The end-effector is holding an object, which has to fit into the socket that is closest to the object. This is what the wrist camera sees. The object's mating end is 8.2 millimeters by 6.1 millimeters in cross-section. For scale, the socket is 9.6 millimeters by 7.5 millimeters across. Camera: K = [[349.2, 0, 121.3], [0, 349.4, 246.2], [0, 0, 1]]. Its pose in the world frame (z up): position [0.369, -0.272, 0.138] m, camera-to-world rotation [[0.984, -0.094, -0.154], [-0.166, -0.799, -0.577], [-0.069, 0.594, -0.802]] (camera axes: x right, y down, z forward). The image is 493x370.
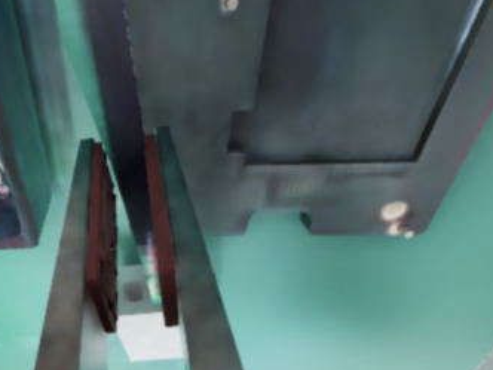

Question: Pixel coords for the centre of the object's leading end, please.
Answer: (156, 294)

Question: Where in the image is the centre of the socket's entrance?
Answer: (132, 291)

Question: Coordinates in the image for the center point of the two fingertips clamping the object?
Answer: (130, 170)

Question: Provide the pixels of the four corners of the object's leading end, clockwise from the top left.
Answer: (152, 285), (160, 284), (161, 302), (153, 303)

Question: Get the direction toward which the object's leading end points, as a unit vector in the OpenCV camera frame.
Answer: [0.18, 0.60, 0.78]

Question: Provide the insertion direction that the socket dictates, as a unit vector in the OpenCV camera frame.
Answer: [0.18, 0.59, 0.79]

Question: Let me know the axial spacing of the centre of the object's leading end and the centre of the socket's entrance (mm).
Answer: 1

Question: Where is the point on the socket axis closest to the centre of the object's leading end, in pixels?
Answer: (132, 290)

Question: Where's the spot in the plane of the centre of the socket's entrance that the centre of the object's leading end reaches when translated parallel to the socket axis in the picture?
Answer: (157, 295)

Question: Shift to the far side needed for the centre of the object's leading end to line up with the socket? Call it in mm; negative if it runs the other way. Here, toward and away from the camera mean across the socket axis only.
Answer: 5

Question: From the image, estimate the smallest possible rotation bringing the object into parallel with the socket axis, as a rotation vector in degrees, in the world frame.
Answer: [1, 0, 0]

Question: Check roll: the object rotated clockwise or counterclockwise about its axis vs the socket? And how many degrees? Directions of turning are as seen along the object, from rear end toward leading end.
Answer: 0°

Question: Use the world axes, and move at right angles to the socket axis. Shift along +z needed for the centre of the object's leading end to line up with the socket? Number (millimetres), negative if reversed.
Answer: -2

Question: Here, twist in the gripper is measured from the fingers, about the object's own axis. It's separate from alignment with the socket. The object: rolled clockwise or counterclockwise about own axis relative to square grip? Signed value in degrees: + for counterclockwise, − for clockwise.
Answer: -1

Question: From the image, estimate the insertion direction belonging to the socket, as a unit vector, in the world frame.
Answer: [0.00, -0.96, -0.29]
